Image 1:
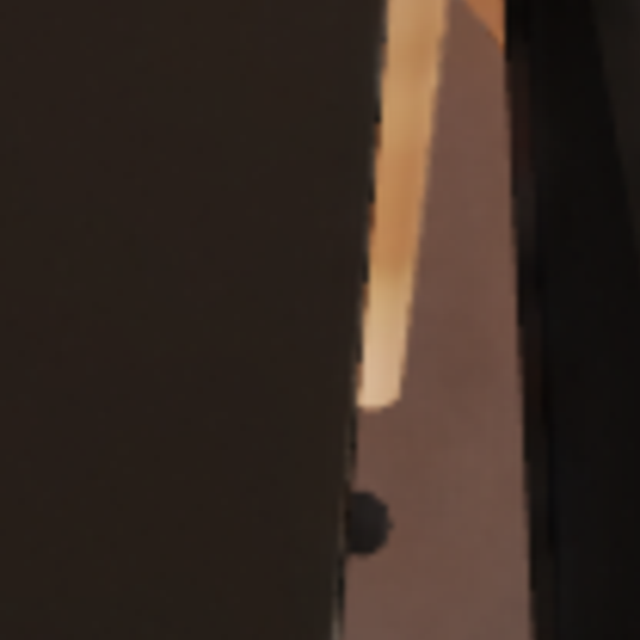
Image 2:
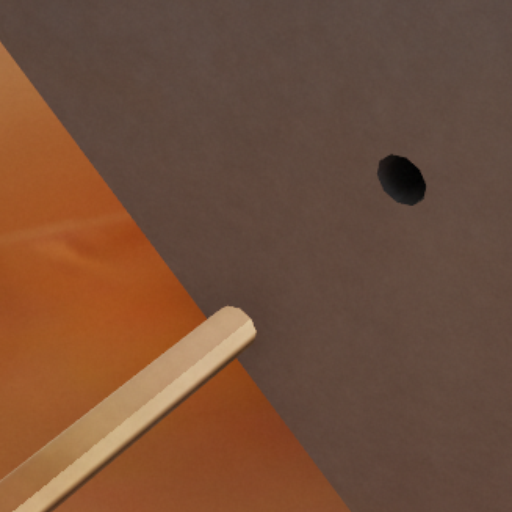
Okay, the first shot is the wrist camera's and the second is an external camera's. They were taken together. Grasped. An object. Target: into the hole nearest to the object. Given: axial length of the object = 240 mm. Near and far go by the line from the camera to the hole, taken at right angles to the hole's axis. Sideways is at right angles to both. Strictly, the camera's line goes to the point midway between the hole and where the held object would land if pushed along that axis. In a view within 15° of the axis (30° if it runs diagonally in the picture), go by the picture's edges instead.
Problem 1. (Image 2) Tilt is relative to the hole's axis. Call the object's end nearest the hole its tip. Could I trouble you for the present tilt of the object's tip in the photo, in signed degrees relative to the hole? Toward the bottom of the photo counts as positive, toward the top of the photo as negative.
+2°
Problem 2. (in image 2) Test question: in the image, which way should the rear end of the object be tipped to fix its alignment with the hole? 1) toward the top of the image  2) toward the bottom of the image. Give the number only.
2
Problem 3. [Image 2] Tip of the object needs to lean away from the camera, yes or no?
No
